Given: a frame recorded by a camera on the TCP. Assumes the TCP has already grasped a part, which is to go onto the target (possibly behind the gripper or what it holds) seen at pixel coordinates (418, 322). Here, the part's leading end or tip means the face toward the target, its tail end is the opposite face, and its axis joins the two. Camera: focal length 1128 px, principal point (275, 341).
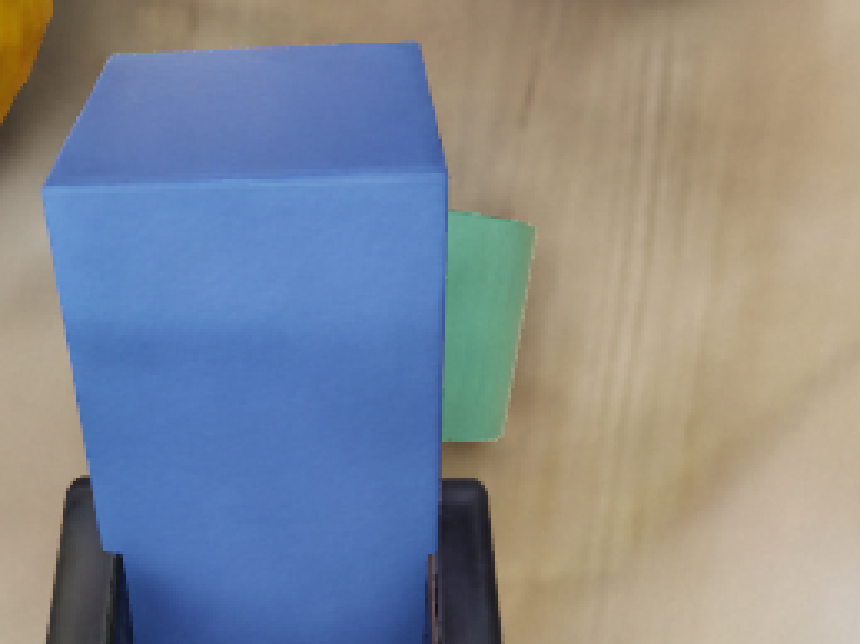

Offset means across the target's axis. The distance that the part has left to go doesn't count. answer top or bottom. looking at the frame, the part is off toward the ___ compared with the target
top
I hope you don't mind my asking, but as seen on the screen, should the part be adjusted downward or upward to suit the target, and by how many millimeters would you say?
Downward, 1.9 mm
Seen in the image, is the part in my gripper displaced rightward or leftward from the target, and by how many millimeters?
Leftward, 21.0 mm
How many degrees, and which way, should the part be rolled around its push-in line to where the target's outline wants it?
10.0° clockwise.
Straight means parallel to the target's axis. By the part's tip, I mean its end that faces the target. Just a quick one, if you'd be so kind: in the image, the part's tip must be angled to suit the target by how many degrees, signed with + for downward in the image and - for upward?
+27.1°
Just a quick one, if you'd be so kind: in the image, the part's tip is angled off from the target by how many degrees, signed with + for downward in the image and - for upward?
-27.1°
